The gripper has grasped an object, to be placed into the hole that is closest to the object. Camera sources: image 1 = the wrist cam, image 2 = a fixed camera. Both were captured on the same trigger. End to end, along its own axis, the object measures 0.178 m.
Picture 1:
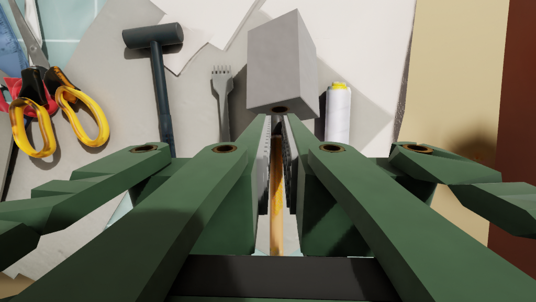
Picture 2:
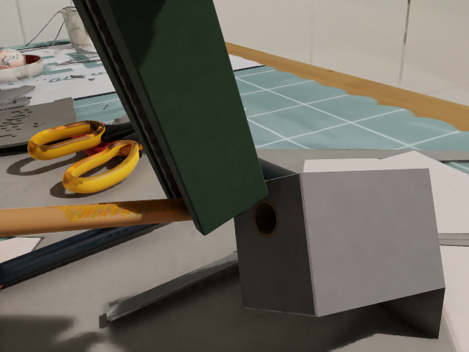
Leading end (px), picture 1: [276, 116]
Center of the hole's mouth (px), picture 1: [279, 109]
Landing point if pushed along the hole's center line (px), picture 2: [263, 203]
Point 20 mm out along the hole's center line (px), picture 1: [280, 138]
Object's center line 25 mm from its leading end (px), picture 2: [176, 209]
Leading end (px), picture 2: [246, 204]
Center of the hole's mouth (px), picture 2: [265, 218]
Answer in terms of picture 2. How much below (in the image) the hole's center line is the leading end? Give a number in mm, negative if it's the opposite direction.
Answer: -5
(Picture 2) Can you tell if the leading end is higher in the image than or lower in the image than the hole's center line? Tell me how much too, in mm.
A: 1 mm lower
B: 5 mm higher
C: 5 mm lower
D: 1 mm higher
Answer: B
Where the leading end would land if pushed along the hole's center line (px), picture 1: [276, 107]
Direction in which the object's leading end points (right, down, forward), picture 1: [0.01, -0.98, 0.18]
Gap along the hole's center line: 7 mm
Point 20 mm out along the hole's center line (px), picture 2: [212, 223]
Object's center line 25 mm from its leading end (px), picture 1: [276, 154]
